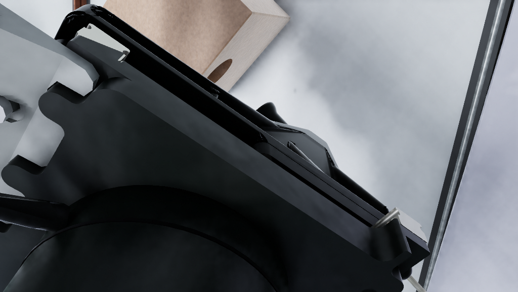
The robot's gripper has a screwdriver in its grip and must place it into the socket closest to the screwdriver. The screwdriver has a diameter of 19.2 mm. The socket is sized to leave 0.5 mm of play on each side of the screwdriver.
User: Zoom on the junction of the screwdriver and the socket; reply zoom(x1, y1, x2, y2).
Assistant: zoom(170, 10, 300, 140)
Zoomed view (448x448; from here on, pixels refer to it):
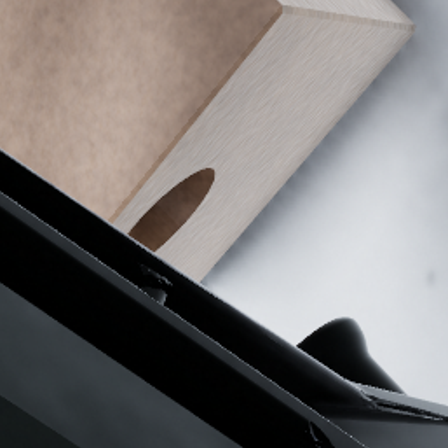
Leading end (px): [294, 359]
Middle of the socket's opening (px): [162, 221]
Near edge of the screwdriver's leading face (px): [284, 349]
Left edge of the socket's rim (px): [111, 273]
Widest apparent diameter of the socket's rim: 145 px
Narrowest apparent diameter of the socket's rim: 35 px
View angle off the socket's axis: 76°
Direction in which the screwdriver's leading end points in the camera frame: [-0.68, -0.72, 0.13]
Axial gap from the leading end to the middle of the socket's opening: 27.3 mm
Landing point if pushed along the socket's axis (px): [154, 216]

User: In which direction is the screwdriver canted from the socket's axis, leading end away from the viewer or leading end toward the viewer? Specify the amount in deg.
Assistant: Away, 4°

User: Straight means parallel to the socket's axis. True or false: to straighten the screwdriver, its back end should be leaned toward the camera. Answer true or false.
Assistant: false

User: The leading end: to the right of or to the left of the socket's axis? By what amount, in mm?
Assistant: Left, 0.4 mm

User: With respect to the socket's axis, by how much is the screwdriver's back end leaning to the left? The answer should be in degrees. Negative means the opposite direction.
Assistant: 1

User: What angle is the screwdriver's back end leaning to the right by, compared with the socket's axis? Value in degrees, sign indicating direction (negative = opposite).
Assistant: -1

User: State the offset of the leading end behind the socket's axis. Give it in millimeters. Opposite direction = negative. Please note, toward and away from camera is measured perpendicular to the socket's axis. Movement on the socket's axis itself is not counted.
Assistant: -5.6

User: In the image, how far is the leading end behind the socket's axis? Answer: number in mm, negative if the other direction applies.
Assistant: -5.6
